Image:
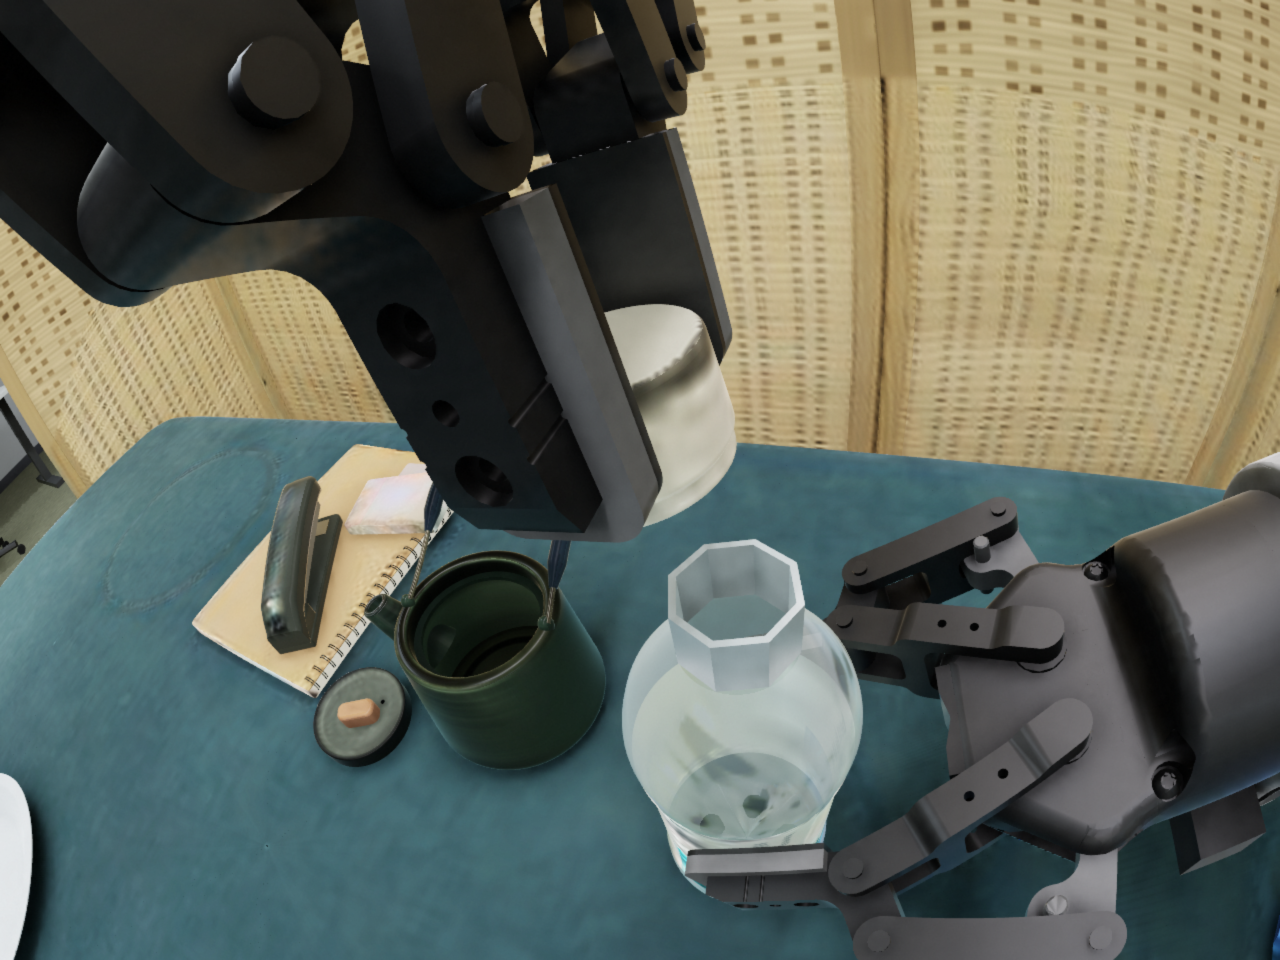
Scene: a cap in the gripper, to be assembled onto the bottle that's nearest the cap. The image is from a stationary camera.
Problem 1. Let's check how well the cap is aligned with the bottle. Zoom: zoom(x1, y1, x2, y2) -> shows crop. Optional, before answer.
zoom(530, 250, 970, 690)
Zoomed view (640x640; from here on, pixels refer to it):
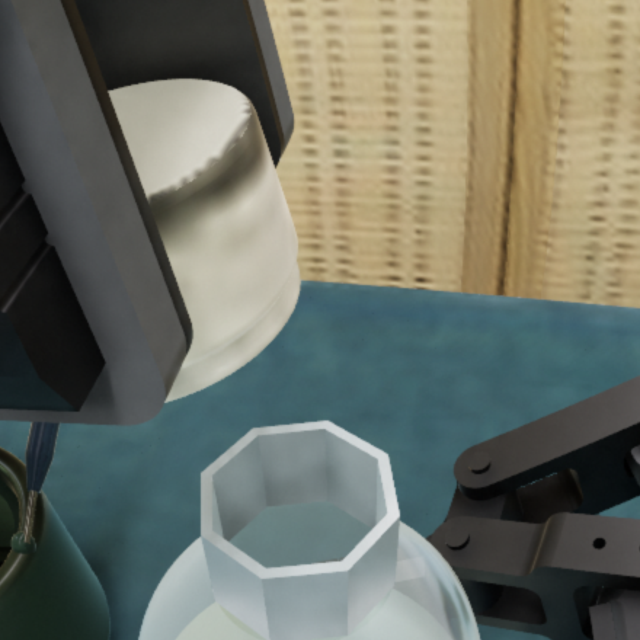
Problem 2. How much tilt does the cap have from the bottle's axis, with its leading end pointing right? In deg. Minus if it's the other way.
+8
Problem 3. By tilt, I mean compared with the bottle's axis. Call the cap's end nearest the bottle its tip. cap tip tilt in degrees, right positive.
8
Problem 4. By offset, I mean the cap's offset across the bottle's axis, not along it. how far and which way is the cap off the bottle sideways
12.4 mm left
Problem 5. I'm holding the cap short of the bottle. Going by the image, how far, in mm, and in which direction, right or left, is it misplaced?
12.4 mm, left
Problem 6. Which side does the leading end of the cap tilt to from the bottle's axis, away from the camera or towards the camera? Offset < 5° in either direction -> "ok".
ok
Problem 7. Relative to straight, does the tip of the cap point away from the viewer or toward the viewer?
toward
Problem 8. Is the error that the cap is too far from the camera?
Yes
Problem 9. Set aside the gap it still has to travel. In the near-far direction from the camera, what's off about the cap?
It's too far from the camera.
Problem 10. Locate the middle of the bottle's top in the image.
[297, 493]
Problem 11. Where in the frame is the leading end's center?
[155, 309]
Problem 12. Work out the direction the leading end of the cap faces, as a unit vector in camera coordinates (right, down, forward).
[0.30, 0.77, 0.57]
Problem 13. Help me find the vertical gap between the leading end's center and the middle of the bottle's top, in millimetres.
29.5 mm
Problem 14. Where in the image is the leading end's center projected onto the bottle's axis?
[280, 303]
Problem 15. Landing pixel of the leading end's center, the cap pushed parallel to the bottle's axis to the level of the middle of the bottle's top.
[195, 495]
